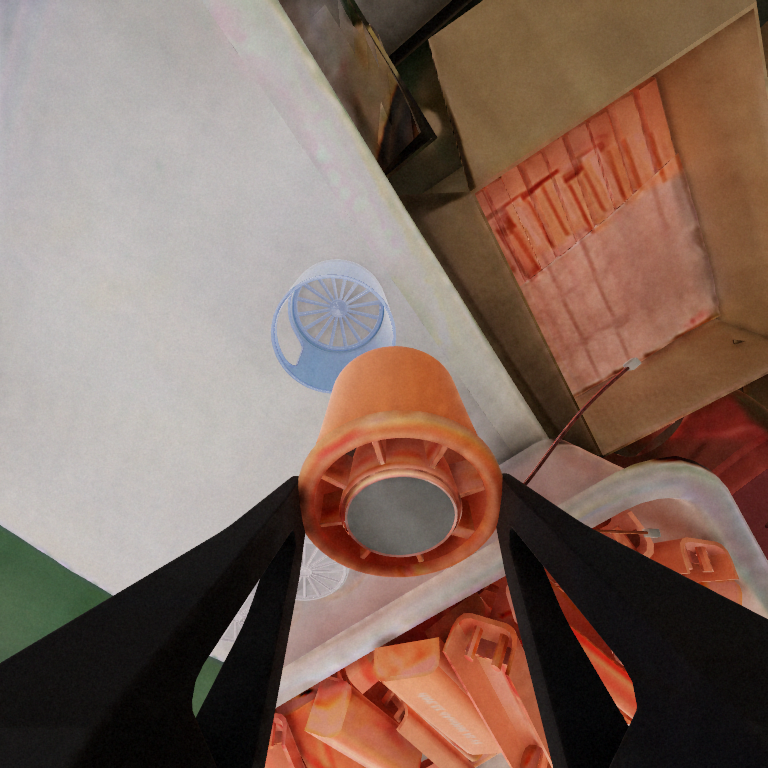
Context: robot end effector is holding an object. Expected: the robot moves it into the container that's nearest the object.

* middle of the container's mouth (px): x=334, y=338
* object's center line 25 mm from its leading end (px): x=396, y=441
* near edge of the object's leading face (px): x=394, y=345
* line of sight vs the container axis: 19 degrees
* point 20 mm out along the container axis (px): x=331, y=353
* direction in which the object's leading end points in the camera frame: [-0.01, -0.47, 0.88]
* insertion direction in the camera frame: [-0.06, -0.42, 0.90]
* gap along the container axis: 34.4 mm
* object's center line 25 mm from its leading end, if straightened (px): x=400, y=438
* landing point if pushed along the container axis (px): x=387, y=369
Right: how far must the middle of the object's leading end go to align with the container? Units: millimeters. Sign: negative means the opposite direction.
-24.0
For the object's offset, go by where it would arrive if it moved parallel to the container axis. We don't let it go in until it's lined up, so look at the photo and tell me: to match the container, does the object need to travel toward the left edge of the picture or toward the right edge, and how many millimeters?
Toward the left edge, 24.0 mm
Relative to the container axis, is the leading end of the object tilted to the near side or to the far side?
near side
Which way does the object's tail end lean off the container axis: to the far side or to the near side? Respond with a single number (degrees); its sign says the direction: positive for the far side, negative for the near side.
+3
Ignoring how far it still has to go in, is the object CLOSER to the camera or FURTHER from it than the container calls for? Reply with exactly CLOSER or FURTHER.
FURTHER
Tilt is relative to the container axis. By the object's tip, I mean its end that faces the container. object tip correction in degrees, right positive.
-3
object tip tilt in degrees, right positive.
3
